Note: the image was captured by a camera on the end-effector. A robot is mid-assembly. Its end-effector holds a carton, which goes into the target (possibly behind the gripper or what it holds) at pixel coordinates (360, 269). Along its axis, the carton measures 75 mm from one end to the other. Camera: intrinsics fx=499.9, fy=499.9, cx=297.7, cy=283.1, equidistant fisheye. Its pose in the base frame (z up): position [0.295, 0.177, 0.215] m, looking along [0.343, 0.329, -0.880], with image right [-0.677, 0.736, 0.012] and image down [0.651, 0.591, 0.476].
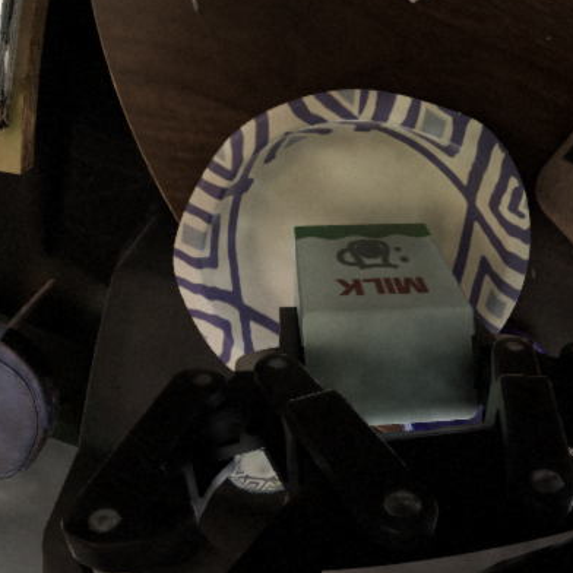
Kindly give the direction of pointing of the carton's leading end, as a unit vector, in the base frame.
[-0.05, -0.10, -0.99]

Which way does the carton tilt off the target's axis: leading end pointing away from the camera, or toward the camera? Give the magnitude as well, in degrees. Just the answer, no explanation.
toward, 6°

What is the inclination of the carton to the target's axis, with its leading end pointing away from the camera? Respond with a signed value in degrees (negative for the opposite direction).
-6

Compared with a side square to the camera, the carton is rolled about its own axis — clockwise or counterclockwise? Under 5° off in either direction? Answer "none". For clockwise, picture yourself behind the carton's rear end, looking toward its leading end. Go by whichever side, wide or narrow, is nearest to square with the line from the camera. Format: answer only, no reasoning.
clockwise

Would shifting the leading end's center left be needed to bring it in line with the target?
no

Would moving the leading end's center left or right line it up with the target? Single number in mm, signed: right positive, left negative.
2.4

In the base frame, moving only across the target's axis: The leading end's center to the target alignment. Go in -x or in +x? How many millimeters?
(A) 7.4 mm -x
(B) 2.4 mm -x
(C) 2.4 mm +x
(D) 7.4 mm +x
B

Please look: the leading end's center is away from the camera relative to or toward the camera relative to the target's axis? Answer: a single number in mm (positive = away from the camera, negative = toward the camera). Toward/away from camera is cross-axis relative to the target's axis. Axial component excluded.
0.7

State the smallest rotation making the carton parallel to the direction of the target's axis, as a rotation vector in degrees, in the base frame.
[6, -3, 0]
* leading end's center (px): [356, 277]
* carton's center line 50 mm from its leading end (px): [377, 363]
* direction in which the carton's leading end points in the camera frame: [-0.05, -0.56, 0.82]
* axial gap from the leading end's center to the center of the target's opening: 4.6 mm
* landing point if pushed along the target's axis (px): [354, 272]
